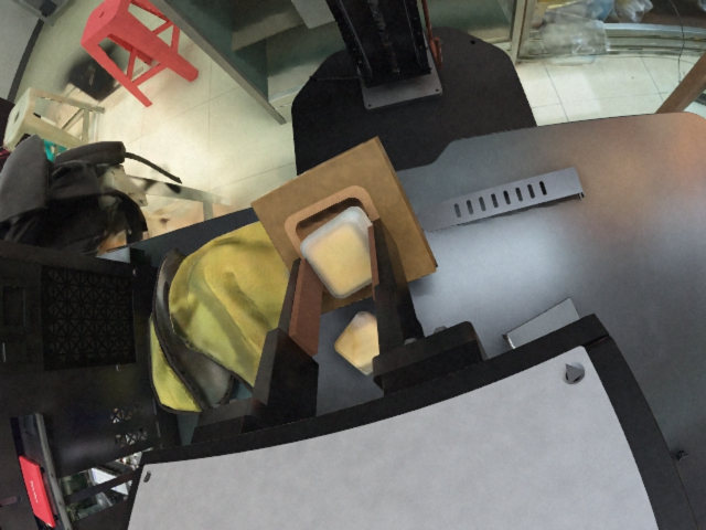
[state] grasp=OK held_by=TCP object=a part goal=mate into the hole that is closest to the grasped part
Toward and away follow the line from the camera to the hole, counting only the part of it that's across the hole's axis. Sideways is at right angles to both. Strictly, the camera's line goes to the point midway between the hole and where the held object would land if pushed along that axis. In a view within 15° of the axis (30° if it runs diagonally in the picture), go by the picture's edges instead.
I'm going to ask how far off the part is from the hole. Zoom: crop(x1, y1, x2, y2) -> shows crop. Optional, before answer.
crop(250, 140, 450, 340)
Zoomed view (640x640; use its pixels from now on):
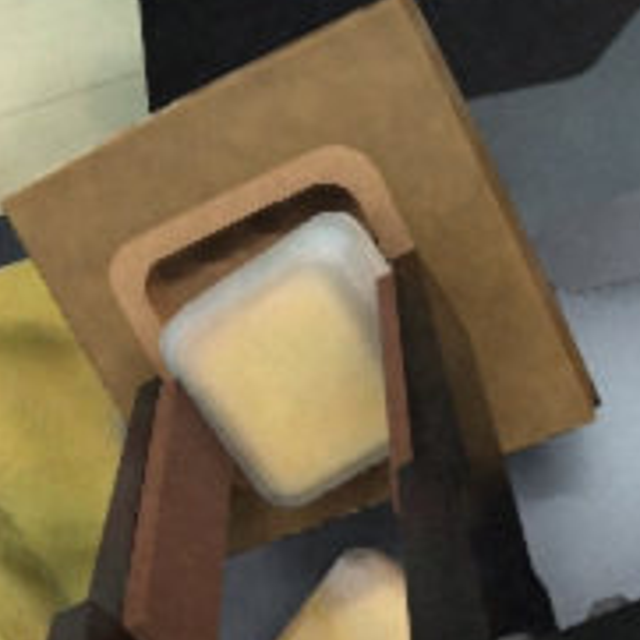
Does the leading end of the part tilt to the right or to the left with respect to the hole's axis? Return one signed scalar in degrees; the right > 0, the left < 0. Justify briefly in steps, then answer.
Leading end at [316, 352]
10 mm back along its center line: [304, 373]
If it were straight, that would be at [305, 378]
The difference has a component of 3.0 px to the left
At about 7.07 px/mm, that's 3.0 / 7.07 = 0.4 mm
Its back end leans asin(0.4 / 10) = 2° that way, so its leading end points to the right
=> 2
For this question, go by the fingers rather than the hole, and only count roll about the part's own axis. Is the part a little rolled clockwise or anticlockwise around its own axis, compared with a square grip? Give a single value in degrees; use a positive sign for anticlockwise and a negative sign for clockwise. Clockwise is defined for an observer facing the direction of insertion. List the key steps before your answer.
Across its leading end, its midline runs from [251, 259] to [379, 442]
Square in the fingers, that would run from [261, 253] to [369, 447]
So it's rolled about 6° anticlockwise
=> 6
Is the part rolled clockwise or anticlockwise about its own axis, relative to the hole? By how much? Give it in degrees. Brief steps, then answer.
Across its leading end, its midline runs from [251, 259] to [379, 442]
Matched to the hole, that would run from [265, 251] to [365, 449]
So it's rolled about 9° anticlockwise
=> 9° anticlockwise
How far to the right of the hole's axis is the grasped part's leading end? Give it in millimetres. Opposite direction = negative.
5.0
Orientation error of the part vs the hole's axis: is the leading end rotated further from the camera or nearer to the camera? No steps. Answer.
further
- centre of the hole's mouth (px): [290, 328]
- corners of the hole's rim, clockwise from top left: [131, 271], [343, 170], [452, 387], [244, 469]
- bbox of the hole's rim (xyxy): [131, 170, 452, 469]
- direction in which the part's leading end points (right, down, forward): [0.16, -0.35, 0.92]
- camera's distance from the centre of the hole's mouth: 18.0 cm
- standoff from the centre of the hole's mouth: 5.4 mm
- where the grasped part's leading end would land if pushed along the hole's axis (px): [321, 338]
